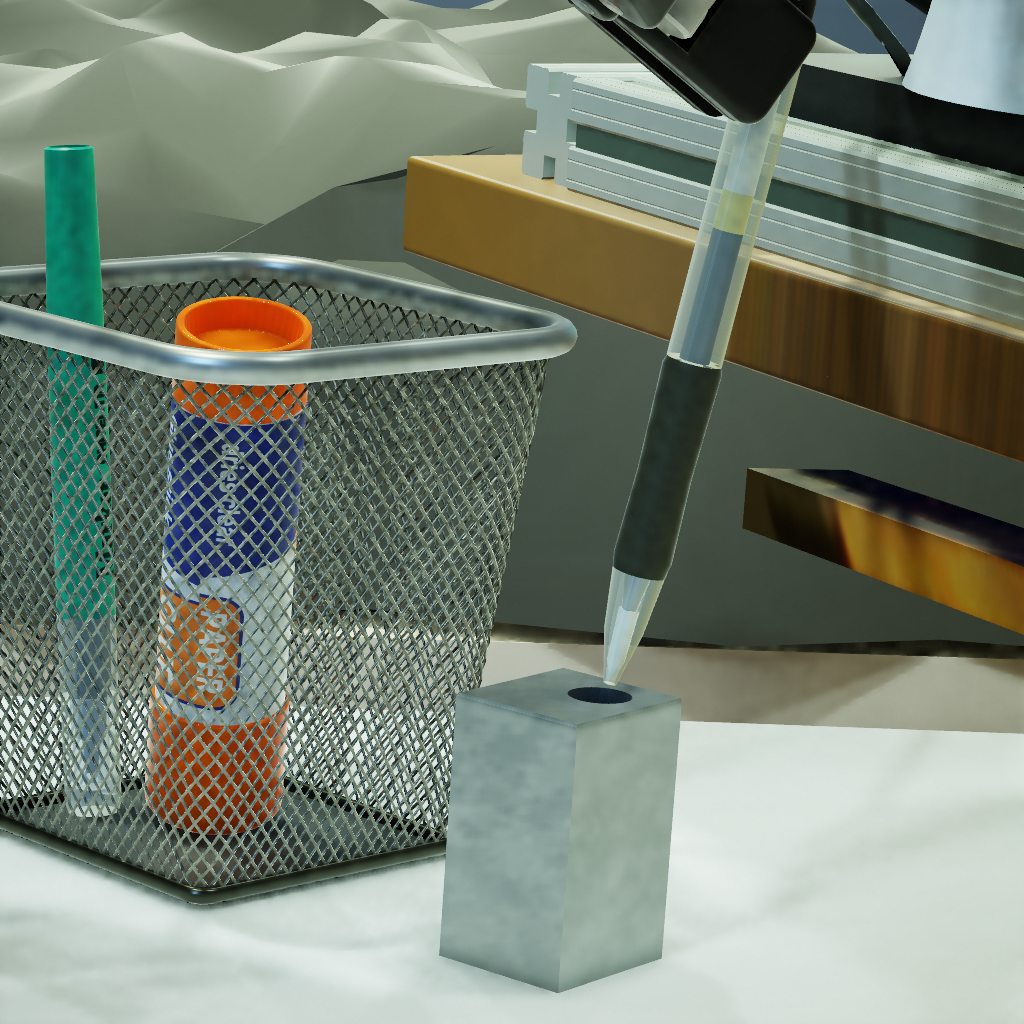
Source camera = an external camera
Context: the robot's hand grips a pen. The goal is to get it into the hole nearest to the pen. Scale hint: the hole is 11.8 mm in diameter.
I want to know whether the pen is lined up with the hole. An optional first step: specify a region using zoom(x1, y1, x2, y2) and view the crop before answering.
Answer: zoom(480, 500, 730, 750)
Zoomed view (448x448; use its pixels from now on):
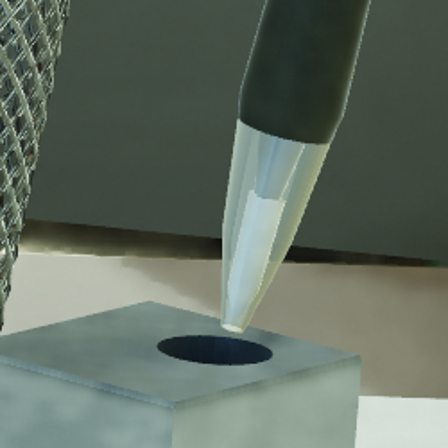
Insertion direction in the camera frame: [-0.07, 0.98, 0.20]
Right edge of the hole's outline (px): (273, 354)
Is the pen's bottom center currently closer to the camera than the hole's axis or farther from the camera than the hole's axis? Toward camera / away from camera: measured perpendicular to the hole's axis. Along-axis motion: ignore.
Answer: Farther
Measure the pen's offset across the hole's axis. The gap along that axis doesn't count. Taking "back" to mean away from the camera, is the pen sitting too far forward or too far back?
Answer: too far back
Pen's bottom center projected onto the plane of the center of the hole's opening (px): (231, 347)
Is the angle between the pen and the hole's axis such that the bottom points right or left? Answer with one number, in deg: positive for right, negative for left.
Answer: -10
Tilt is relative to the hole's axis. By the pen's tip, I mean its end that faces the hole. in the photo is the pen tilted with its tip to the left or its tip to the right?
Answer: left
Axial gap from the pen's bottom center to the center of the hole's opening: 2.0 mm
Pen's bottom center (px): (232, 328)
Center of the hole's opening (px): (214, 350)
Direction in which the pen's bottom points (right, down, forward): [-0.24, 0.95, 0.20]
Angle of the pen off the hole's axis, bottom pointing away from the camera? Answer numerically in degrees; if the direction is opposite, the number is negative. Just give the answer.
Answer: -1
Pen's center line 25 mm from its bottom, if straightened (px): (250, 88)
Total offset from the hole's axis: 2.4 mm
